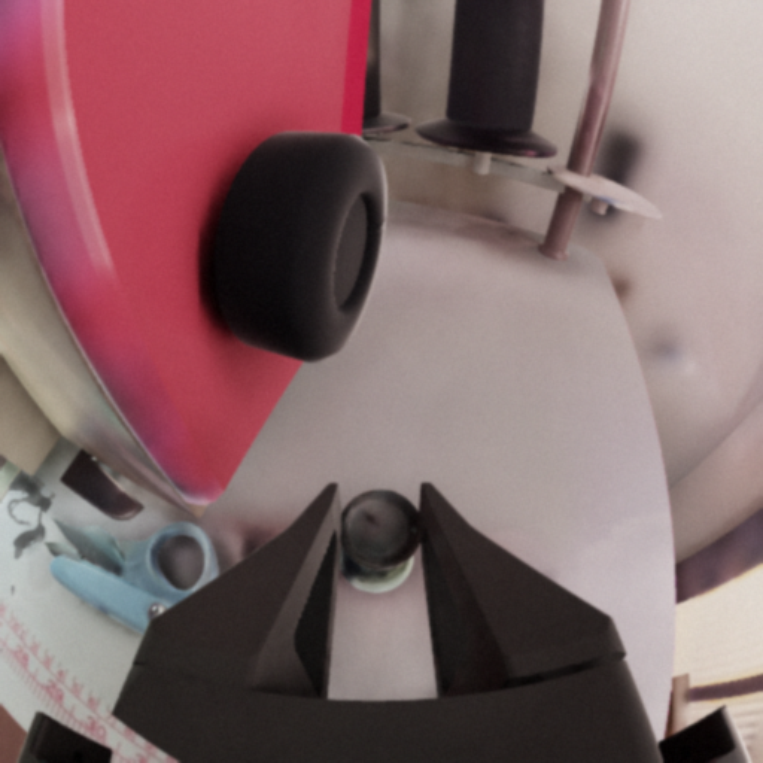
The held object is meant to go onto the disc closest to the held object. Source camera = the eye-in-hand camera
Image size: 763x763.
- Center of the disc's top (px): [375, 555]
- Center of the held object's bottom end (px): [380, 529]
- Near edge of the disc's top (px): [368, 590]
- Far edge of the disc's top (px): [382, 521]
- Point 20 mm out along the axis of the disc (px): [378, 539]
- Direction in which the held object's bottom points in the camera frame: [0.01, 0.58, 0.82]
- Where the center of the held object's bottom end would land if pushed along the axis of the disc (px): [375, 554]
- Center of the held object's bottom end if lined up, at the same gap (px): [380, 531]

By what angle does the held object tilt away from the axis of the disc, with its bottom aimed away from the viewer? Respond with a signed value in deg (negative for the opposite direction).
+8
